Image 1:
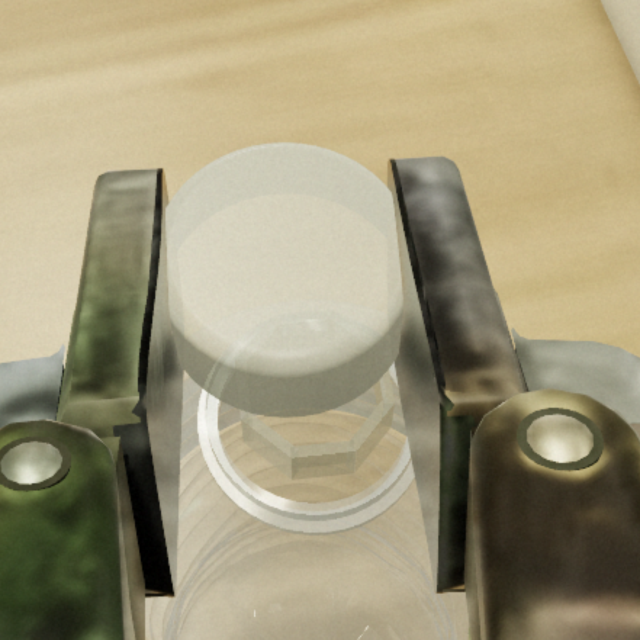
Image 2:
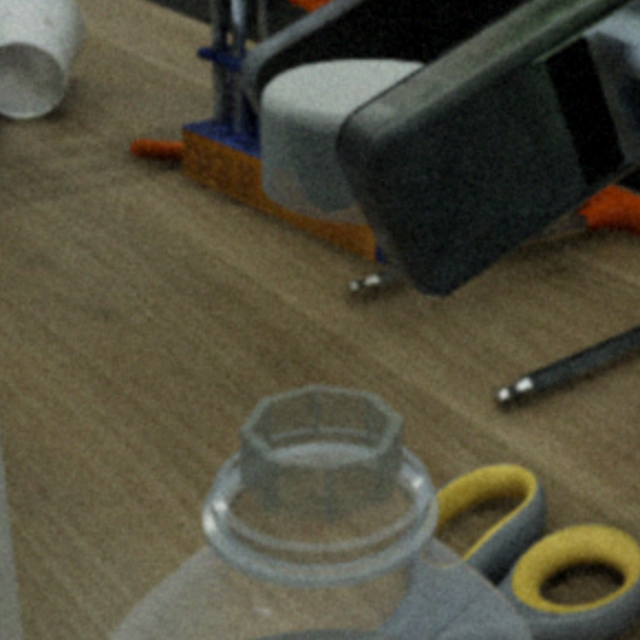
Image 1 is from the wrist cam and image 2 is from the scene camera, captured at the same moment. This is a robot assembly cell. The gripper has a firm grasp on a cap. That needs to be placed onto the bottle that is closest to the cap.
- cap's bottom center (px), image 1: [285, 300]
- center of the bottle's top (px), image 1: [313, 381]
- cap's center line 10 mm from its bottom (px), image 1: [283, 252]
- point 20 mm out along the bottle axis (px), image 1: [314, 309]
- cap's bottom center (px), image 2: [374, 182]
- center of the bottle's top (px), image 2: [322, 424]
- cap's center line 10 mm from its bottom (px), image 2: [375, 98]
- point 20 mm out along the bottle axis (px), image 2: [323, 278]
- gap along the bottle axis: 32.6 mm
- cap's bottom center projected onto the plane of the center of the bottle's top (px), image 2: [369, 427]
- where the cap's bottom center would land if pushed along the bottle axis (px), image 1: [289, 419]
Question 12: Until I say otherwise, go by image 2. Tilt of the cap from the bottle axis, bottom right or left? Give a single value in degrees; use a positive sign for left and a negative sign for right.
-0.4
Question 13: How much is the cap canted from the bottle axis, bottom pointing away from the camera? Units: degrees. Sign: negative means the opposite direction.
0.8
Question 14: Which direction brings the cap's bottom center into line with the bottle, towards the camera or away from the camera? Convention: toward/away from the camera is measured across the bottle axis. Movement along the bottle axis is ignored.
away
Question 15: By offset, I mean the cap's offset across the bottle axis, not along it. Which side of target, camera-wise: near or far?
Near.
